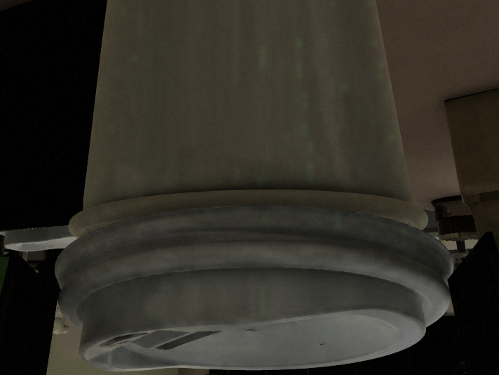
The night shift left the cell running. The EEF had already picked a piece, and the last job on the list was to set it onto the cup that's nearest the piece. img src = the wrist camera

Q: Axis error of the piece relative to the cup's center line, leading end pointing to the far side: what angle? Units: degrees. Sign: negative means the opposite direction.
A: 16
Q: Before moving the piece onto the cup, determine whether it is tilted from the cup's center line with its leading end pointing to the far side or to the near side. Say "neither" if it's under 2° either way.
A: far side
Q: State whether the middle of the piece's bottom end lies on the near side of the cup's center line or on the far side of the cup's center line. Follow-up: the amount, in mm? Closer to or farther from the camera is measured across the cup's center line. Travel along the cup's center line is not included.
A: Hard to tell from this view: somewhere between 11 mm to the near side and 0 mm. I'd look again from closer, or from another side.
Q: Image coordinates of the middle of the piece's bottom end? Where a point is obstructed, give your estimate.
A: (251, 286)
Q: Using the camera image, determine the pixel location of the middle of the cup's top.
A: (247, 237)
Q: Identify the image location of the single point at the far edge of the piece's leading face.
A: (251, 330)
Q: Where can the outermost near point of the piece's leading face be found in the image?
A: (250, 202)
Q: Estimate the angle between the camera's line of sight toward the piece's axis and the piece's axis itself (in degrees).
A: 73°
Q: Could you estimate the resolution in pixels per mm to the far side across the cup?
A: 0.4
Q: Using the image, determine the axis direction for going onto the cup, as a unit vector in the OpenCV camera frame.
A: [-0.02, -0.97, 0.24]
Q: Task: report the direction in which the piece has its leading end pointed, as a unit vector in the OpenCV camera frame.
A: [0.00, -0.87, 0.50]
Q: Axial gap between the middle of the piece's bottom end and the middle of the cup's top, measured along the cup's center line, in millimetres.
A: 13 mm
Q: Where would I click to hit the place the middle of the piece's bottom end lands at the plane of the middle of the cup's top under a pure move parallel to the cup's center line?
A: (250, 235)
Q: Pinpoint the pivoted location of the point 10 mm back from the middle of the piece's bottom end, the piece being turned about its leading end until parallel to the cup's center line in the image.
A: (252, 329)
